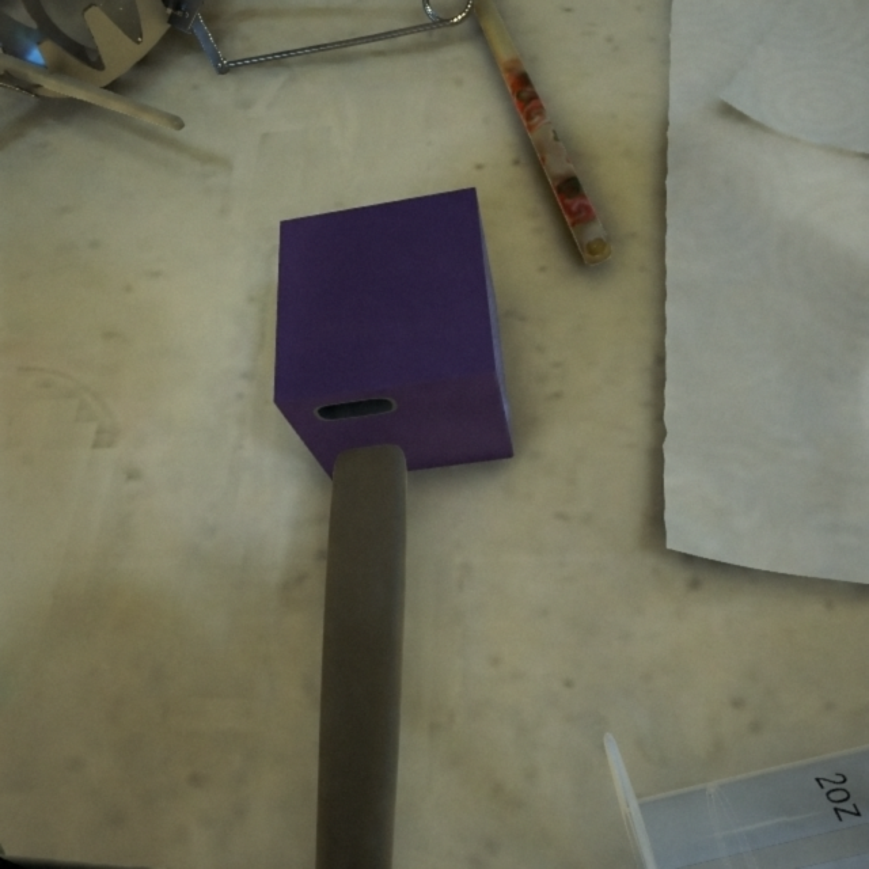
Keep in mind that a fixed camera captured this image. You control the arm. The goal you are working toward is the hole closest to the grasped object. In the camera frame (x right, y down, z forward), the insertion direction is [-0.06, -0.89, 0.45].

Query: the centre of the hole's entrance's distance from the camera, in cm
16.7 cm
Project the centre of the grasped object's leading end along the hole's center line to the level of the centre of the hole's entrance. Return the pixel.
[369, 406]
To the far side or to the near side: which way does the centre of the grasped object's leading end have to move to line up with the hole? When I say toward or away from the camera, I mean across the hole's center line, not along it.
far side
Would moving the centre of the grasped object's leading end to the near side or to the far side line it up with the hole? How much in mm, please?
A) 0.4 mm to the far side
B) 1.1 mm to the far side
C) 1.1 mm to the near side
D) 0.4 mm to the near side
B
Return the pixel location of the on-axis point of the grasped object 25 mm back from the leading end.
[366, 558]
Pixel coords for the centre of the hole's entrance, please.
[355, 409]
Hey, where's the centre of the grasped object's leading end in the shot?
[370, 449]
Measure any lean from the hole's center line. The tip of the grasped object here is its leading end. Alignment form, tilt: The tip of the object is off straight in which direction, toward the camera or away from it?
The tip is off straight by 11° away from the camera.
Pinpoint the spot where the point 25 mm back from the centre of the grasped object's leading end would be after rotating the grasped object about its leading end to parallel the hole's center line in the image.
[374, 568]
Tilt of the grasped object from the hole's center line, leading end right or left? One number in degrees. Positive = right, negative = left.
3
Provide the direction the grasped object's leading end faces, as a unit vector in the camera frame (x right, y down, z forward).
[-0.02, -0.78, 0.62]
